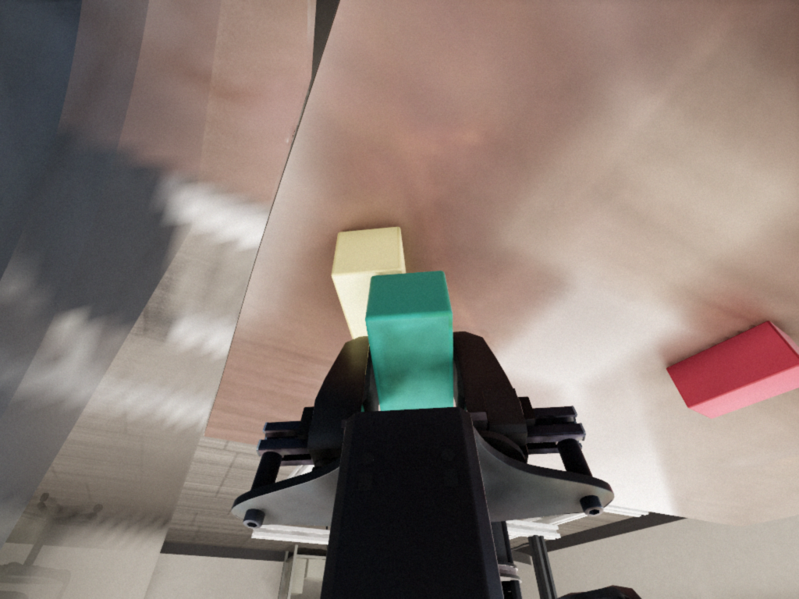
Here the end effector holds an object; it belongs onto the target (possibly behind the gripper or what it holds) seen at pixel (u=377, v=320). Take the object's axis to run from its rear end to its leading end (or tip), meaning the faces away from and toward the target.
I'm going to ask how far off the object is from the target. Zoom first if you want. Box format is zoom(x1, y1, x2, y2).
zoom(310, 150, 560, 400)
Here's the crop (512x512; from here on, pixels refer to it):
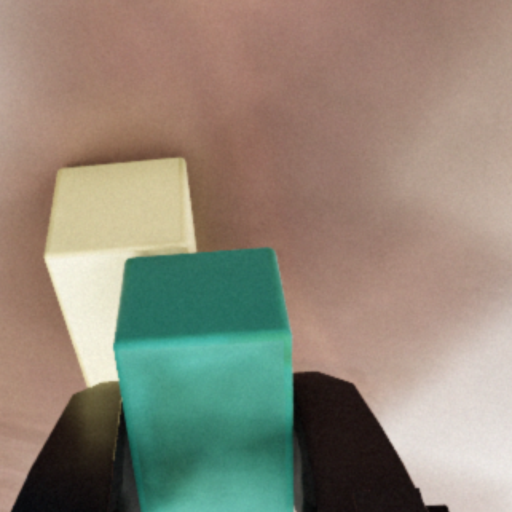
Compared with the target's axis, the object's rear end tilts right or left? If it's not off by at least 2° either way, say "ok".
ok
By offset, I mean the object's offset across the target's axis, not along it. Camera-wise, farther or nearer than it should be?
Nearer
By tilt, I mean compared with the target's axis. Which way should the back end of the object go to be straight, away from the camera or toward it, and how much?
Away from the camera, 14 degrees.
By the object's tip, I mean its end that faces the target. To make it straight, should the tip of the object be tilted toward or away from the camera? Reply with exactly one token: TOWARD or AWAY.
TOWARD
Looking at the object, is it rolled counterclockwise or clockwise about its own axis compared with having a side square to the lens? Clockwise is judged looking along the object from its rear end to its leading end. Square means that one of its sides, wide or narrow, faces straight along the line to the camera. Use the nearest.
Counterclockwise
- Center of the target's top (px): [138, 349]
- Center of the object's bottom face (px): [209, 374]
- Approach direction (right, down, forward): [-0.01, -0.74, 0.68]
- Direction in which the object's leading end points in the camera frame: [0.00, -0.55, 0.83]
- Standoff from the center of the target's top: 9.0 mm
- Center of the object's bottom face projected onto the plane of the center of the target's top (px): [208, 341]
